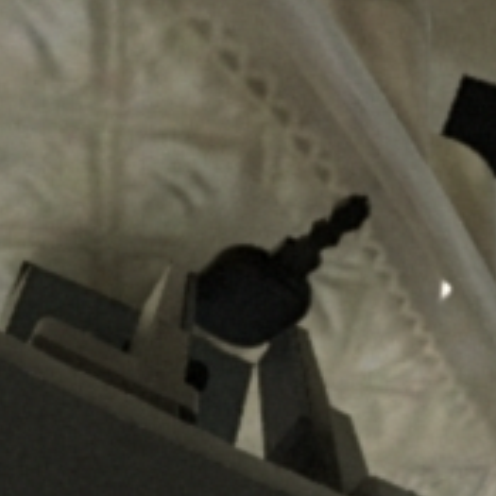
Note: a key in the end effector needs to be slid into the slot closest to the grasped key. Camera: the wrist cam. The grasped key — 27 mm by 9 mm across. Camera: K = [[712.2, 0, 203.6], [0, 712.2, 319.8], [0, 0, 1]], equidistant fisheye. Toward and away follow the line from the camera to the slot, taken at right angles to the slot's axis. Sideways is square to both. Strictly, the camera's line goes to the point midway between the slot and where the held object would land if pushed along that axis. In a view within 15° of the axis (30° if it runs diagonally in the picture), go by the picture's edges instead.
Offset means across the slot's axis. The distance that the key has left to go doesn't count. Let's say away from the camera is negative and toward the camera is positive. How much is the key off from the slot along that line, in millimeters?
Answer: -7.6 mm
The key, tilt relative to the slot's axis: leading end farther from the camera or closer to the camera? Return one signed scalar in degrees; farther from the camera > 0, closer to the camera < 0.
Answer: -4
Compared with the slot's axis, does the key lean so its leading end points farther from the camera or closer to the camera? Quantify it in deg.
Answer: Closer, 4°
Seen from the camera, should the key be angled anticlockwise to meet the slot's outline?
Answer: Yes
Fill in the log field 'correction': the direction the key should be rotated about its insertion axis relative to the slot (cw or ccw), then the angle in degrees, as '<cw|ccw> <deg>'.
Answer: ccw 7
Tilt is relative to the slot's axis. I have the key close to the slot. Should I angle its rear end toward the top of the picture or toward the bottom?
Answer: Bottom
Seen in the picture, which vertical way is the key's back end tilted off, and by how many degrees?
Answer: Up, 4°
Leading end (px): (211, 325)
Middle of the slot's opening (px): (166, 364)
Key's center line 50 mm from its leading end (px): (317, 241)
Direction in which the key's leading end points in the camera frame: [-0.45, 0.37, 0.81]
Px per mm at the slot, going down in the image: 3.5
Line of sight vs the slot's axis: 27°
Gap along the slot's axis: 19.8 mm
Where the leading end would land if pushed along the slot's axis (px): (181, 344)
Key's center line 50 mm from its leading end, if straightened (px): (316, 260)
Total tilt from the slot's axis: 6°
